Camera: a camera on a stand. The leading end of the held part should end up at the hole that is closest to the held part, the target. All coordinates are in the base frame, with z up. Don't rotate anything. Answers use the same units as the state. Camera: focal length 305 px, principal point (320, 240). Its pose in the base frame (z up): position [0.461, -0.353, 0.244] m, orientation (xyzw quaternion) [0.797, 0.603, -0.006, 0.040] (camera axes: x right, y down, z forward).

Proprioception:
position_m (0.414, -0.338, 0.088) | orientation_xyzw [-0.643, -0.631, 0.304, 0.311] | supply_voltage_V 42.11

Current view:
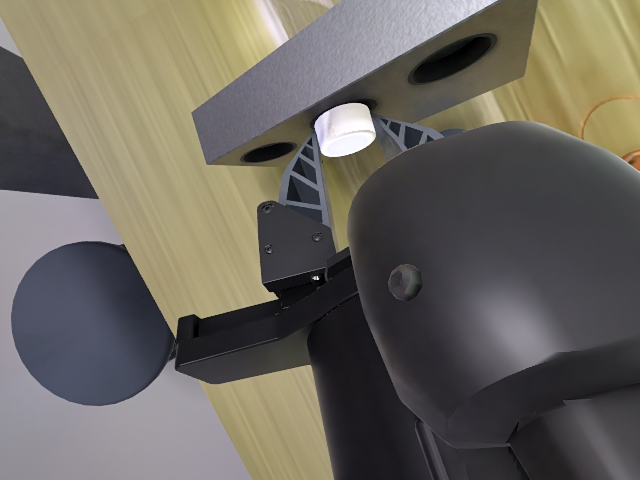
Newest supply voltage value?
42.11 V
